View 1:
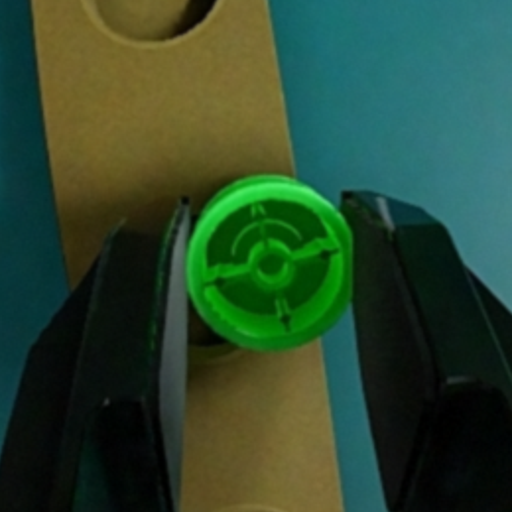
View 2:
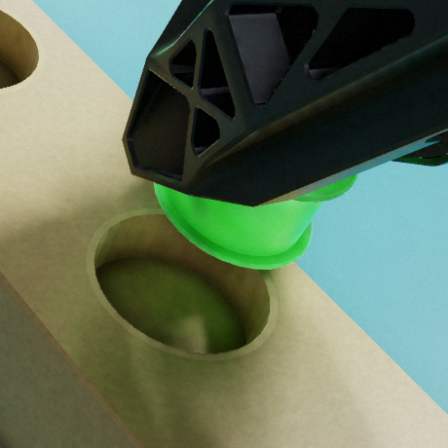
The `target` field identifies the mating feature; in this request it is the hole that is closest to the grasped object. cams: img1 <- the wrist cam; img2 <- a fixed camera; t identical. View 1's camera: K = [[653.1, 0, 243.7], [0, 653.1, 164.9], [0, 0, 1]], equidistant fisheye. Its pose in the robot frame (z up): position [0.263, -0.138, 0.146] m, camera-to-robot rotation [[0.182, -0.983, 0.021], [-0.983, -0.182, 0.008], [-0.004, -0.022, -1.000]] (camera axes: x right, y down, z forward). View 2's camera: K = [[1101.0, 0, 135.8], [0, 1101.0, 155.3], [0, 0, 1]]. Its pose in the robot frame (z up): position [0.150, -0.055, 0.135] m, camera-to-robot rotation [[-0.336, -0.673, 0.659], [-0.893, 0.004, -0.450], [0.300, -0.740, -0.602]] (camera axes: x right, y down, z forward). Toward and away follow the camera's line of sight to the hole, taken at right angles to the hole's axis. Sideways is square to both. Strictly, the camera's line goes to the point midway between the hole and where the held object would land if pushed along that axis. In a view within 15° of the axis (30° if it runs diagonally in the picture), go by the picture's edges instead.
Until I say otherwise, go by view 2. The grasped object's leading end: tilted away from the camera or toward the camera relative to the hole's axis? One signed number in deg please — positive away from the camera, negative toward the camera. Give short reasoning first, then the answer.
Leading end at (232, 203)
10 mm back along its center line: (260, 158)
If it were straight, that would be at (256, 154)
The difference has a component of 1.4 px toward the camera
At about 3.83 px/mm, that's 1.4 / 3.83 = 0.4 mm
Its tail end leans asin(0.4 / 10) = 2° that way, so its leading end points away from the camera
Answer: 2

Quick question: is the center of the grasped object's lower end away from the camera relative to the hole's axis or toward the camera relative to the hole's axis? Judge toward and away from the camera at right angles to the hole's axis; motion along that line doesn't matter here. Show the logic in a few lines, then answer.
Leading end at (232, 203), hole at (183, 279)
Gap along the axis ≈ 5.6 mm
Pushed straight in, it lands at (219, 228)
Its miss has a component of 61.9 px away from the camera
Scale that way ≈ 4.27 px/mm
Offset = 61.9 / 4.27 = 14.5 mm
Answer: Away

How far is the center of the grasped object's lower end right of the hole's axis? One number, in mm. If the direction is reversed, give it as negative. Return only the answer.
1.5

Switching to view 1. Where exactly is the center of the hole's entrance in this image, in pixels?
(199, 288)

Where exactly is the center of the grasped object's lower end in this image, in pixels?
(267, 250)

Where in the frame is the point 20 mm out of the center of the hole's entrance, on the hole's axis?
(190, 309)

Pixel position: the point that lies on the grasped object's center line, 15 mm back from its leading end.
(272, 268)

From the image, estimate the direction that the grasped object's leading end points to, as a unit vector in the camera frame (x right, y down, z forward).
[-0.02, -0.06, 1.00]

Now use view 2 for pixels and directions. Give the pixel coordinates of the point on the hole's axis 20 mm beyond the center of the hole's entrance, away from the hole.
(231, 180)

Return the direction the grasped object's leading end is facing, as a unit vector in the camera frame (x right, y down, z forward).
[-0.36, 0.69, 0.64]

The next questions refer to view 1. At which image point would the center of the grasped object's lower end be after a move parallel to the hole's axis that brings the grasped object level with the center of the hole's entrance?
(266, 246)
